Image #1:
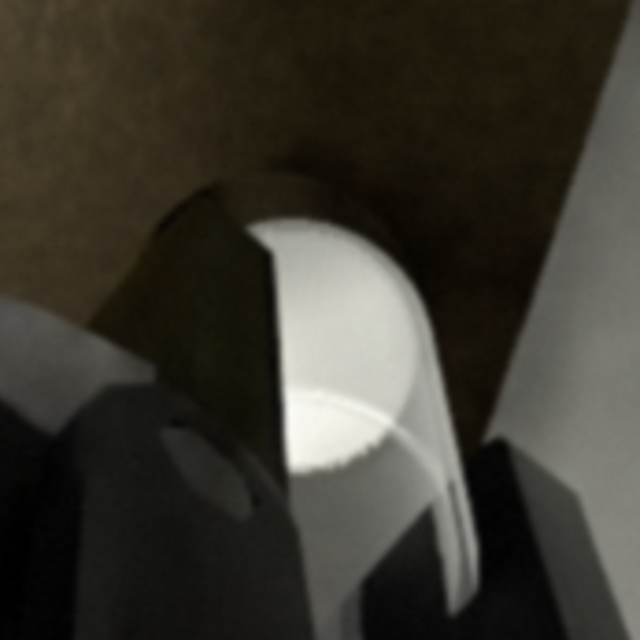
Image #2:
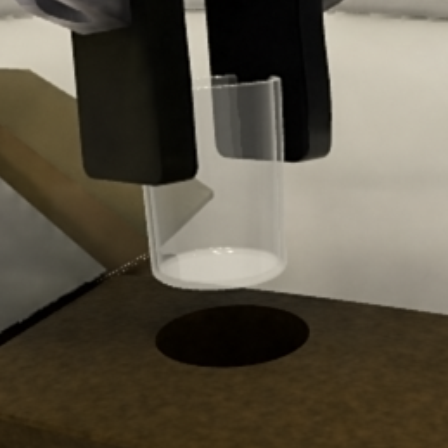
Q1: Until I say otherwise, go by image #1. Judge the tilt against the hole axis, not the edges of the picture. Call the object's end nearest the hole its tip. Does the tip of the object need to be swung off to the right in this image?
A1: Yes.
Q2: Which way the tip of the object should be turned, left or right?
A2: It should be turned to the right.
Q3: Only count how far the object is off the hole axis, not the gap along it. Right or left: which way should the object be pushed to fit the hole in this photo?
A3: It should be pushed to the left.
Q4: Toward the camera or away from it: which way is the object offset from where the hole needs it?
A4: Toward
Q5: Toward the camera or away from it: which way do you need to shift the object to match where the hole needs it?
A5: Away
